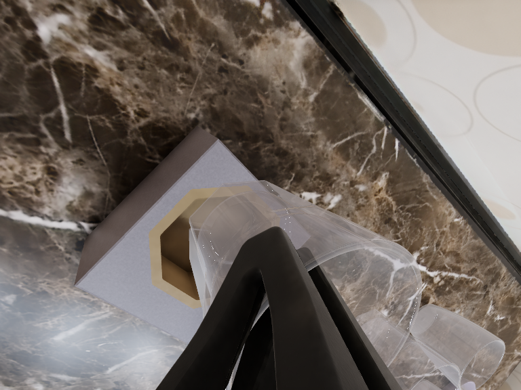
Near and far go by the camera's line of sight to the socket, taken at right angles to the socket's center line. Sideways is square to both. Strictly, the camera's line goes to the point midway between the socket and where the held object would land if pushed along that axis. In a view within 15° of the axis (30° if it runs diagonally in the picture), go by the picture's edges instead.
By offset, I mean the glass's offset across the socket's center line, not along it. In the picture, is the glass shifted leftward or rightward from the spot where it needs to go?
It's shifted rightward.

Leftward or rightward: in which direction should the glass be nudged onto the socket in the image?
Leftward

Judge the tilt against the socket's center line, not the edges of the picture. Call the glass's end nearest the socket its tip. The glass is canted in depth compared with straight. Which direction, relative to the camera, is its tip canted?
Toward the camera

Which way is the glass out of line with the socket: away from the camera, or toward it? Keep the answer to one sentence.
It is out of line toward the camera.

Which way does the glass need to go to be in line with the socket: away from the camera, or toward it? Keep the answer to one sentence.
It needs to go away from the camera.

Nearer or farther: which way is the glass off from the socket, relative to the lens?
Nearer
